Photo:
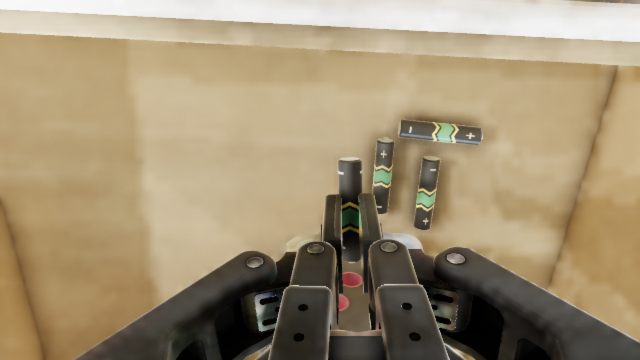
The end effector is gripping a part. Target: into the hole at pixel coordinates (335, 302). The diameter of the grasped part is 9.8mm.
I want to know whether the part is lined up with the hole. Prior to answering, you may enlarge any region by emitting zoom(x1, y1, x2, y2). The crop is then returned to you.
zoom(260, 150, 470, 360)
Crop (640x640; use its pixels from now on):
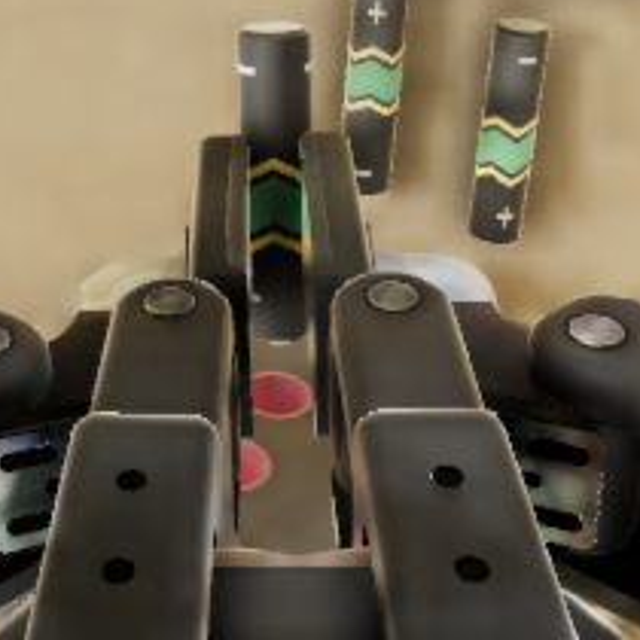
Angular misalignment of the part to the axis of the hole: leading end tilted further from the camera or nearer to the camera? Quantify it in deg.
nearer, 10 degrees
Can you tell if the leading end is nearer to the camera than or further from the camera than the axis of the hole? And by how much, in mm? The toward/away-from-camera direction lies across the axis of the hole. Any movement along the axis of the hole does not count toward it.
nearer, 5.5 mm
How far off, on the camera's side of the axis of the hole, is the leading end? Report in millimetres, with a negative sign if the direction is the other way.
5.5
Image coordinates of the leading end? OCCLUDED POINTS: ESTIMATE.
[279, 339]
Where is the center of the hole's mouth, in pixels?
[230, 463]
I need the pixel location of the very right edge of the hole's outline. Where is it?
[265, 466]
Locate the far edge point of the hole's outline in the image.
[232, 440]
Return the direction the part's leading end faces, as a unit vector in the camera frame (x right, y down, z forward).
[0.04, 0.98, 0.21]
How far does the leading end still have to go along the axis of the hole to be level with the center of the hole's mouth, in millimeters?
26.0 mm
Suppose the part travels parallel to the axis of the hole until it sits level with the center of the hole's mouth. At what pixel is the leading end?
[267, 491]
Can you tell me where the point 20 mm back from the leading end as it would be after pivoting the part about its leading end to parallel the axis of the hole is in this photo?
[290, 210]
